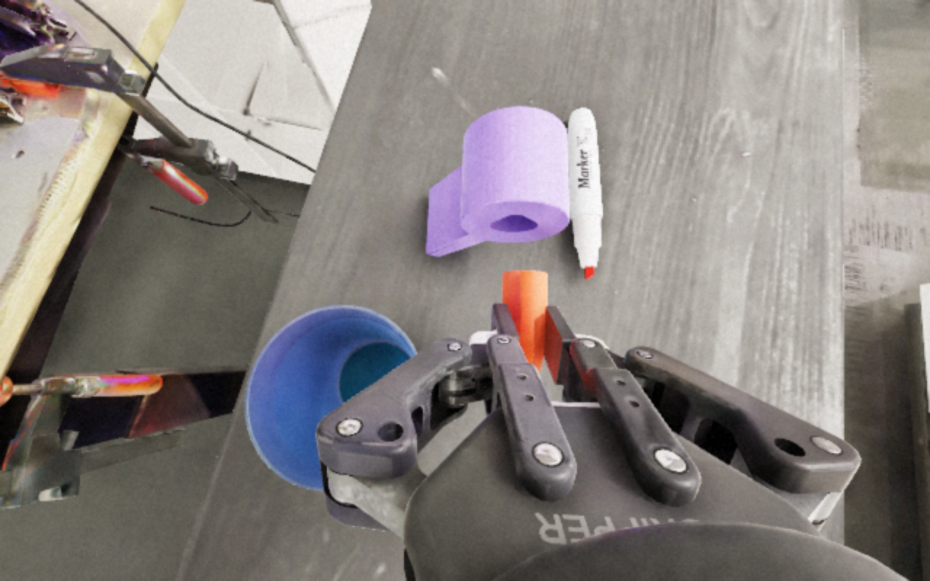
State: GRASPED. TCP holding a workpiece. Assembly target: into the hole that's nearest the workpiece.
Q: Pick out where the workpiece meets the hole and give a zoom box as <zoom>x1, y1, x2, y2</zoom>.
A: <zoom>400, 160, 640, 400</zoom>
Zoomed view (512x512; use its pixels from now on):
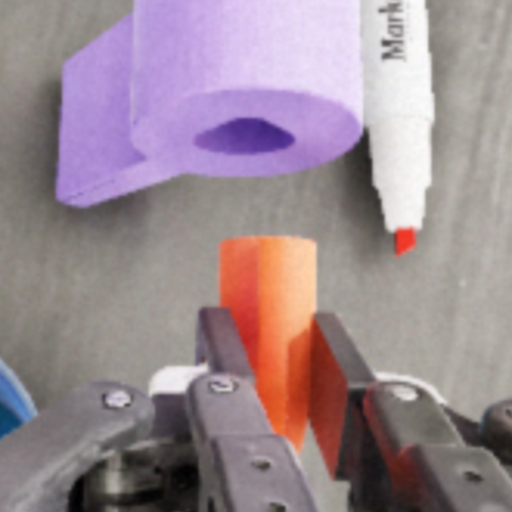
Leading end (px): (267, 242)
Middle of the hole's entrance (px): (243, 139)
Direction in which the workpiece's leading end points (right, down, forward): [0.04, -0.99, 0.14]
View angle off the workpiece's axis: 79°
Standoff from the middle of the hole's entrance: 26.4 mm
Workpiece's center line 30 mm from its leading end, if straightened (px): (268, 369)
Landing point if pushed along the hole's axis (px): (267, 137)
